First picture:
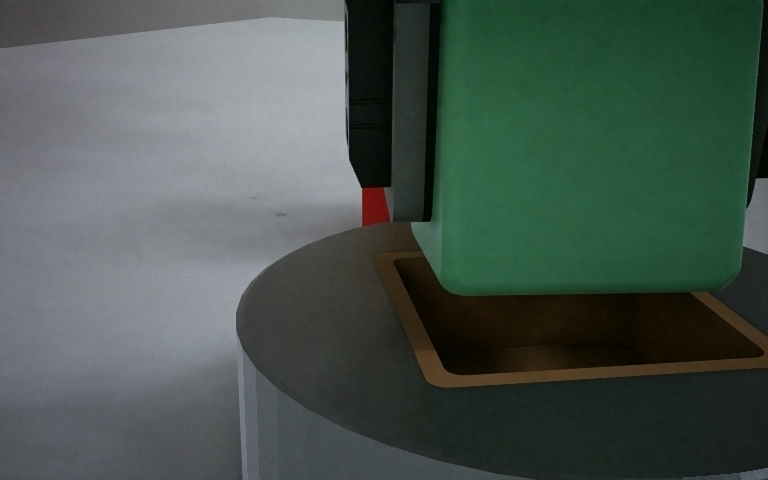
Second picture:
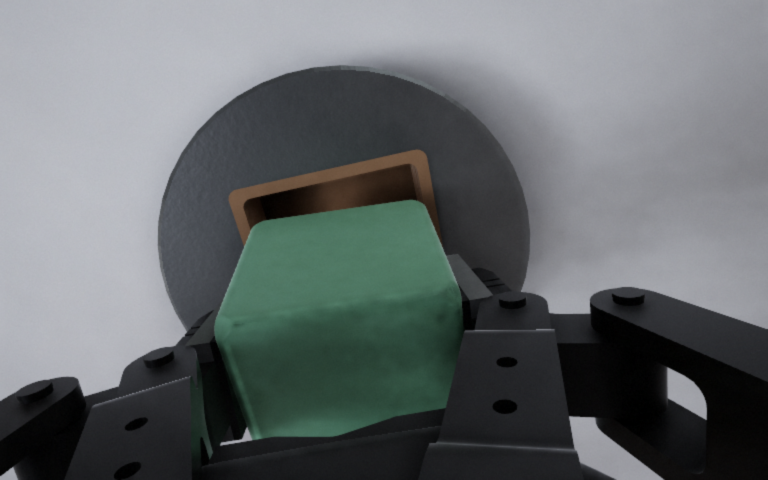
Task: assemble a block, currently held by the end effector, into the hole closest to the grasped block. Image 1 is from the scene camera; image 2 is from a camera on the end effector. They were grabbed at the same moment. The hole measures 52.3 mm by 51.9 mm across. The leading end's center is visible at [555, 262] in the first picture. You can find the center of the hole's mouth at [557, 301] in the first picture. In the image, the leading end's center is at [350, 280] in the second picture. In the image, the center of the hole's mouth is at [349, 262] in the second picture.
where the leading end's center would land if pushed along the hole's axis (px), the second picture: [350, 272]

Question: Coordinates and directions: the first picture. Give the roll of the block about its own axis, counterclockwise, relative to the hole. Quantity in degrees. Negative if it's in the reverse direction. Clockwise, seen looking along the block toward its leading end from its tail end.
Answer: -5
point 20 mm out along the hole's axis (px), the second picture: [348, 291]

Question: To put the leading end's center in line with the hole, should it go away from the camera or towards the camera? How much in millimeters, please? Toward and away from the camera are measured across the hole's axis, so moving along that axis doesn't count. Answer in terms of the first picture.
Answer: towards, 3 mm

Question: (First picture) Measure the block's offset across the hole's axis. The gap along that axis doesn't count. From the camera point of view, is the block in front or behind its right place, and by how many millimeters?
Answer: Behind, 3 mm
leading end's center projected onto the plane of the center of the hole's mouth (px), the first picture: [552, 294]
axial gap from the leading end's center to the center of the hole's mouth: 6 mm
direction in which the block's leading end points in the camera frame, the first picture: [0.00, 0.98, 0.20]

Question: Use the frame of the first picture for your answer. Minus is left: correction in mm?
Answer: 1 mm

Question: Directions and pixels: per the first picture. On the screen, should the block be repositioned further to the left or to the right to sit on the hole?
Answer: It should be repositioned further to the right.
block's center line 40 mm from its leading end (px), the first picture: [564, 35]

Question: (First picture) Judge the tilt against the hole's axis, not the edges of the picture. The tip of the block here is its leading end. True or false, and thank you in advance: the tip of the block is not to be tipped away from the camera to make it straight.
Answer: False
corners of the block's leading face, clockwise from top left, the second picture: [252, 220], [422, 195], [434, 332], [289, 353]
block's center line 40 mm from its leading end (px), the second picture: [353, 375]

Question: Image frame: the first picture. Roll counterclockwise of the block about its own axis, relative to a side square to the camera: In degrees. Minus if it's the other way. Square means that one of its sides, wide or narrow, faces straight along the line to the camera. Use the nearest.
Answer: 15
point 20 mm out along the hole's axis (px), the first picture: [565, 193]

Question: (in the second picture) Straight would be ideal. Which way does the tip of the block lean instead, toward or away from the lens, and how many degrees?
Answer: Toward the lens, 7°

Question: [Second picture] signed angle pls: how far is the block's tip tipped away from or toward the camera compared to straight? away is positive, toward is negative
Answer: -7°
